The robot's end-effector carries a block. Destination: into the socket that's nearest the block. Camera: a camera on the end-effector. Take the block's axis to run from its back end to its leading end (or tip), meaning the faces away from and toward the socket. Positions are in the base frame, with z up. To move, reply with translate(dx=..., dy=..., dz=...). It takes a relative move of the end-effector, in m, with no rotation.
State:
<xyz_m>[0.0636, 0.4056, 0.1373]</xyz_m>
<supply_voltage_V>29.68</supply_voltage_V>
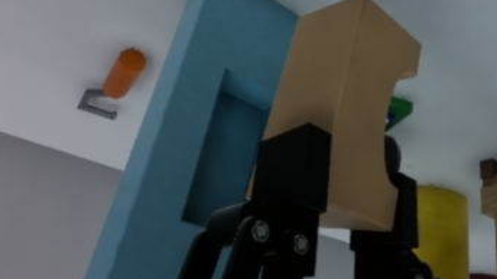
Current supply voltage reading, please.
29.68 V
